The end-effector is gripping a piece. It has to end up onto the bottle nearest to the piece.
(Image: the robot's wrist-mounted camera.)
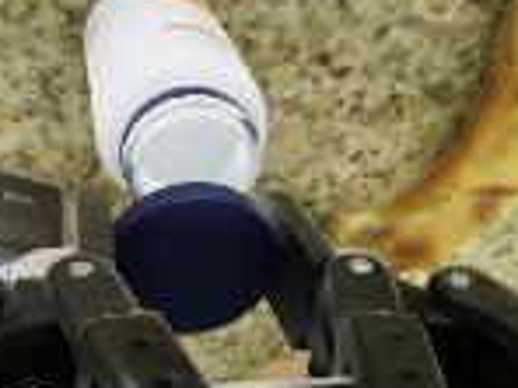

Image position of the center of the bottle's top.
(196, 172)
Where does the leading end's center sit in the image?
(188, 254)
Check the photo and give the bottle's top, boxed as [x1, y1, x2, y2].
[133, 115, 257, 223]
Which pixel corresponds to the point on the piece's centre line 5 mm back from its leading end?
(192, 268)
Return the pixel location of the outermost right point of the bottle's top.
(256, 154)
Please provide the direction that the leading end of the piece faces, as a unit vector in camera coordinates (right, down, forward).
[-0.04, -0.57, 0.82]
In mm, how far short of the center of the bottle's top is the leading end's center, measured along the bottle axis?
35.2 mm
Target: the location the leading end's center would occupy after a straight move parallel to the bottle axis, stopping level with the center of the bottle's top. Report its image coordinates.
(167, 172)
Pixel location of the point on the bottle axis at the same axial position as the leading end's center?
(222, 253)
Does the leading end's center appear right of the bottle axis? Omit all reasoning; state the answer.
No
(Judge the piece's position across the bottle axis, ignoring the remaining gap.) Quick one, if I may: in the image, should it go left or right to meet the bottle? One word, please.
right
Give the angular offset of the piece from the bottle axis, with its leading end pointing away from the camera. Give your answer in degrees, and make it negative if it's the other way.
-1
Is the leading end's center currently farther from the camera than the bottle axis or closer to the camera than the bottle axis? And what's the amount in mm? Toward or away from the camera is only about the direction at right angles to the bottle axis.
Closer, 2.5 mm
